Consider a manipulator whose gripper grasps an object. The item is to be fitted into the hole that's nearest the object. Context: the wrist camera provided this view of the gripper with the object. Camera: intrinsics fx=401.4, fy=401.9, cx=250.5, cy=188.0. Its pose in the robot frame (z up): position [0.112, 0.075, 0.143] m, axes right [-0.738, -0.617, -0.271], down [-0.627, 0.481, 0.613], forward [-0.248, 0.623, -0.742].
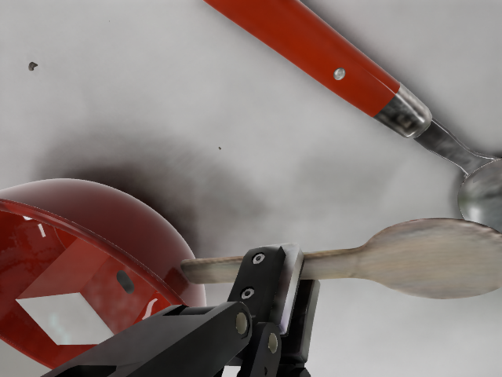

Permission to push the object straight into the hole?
No. Swing the object's back end 3° toward the top of the picture and 3° away from the viewer, pivoting on its leading end. Shift the object 1.0 mm toward the bottom of the picture and 3.4 mm away from the viewer. Then push it straight in.

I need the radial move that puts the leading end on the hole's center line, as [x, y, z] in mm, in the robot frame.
[-2.9, 1.2, -1.7]

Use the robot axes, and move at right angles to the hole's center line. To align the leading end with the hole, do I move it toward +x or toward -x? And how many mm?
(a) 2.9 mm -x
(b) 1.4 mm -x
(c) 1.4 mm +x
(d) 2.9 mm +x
a

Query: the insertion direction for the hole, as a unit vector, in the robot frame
[0.39, 0.92, 0.00]

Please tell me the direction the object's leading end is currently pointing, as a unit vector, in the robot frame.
[0.39, 0.92, -0.08]

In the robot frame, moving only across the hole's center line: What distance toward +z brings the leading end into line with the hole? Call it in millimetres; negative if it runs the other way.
-1.7
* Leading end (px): (187, 272)
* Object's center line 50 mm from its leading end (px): (280, 267)
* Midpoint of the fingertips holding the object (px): (287, 261)
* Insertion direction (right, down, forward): [-0.86, 0.20, 0.48]
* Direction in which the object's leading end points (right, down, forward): [-0.83, 0.15, 0.54]
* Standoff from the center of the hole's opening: 44.5 mm
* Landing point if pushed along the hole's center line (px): (120, 280)
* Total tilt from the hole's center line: 5°
